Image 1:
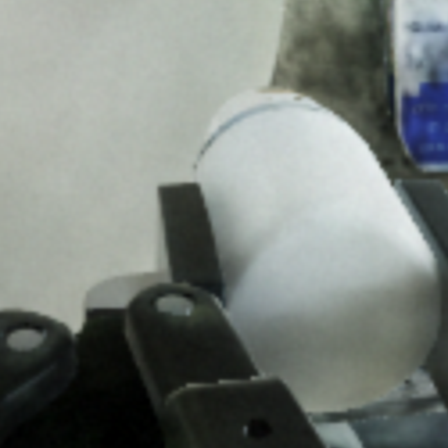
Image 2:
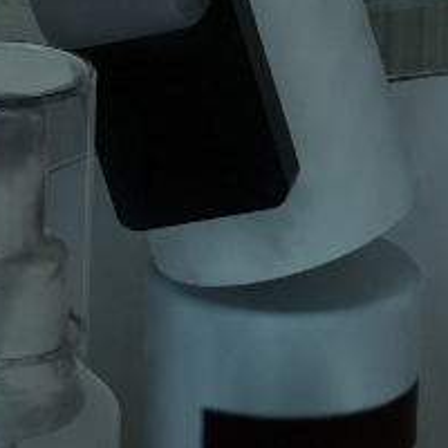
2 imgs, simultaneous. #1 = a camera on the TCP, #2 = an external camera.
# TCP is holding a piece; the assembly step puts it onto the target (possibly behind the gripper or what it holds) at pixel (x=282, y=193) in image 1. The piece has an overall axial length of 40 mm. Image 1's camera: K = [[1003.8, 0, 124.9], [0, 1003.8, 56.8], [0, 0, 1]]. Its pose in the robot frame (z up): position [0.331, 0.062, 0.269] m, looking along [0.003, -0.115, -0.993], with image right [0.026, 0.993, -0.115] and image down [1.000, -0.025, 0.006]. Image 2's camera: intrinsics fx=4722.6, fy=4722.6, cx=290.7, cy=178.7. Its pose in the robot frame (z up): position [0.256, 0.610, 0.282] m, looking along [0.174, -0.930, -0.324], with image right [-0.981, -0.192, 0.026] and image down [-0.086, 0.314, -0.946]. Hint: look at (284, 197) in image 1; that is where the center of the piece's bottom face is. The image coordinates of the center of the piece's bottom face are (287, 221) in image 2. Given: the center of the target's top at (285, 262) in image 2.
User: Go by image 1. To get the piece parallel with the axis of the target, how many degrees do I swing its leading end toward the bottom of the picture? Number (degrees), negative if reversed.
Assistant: 16.9

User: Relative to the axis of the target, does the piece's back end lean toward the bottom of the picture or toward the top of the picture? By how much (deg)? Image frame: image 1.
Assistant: down, 16.9°

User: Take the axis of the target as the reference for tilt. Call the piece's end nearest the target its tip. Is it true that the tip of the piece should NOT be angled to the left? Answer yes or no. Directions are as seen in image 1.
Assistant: yes

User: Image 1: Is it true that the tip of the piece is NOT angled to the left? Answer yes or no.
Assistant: no

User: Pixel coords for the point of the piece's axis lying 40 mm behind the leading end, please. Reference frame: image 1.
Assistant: (328, 318)

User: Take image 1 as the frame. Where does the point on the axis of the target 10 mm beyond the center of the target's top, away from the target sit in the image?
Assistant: (285, 202)

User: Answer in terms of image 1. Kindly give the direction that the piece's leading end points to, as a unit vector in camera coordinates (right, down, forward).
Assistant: [-0.01, -0.30, 0.96]

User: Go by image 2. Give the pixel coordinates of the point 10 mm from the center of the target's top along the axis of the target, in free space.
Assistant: (287, 186)

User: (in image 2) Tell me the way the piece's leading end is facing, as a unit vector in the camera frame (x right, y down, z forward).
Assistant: [0.28, 0.89, 0.36]

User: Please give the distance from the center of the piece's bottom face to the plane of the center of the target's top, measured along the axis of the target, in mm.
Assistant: 5.4 mm

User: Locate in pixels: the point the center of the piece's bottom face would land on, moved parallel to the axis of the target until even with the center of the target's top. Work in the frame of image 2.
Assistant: (286, 262)

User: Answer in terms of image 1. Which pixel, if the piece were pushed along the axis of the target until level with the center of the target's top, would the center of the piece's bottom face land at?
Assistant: (282, 193)

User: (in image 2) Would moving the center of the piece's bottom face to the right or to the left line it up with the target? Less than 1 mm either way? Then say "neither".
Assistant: neither

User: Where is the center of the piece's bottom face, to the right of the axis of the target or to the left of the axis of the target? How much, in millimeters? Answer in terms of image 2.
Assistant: right, 0.1 mm
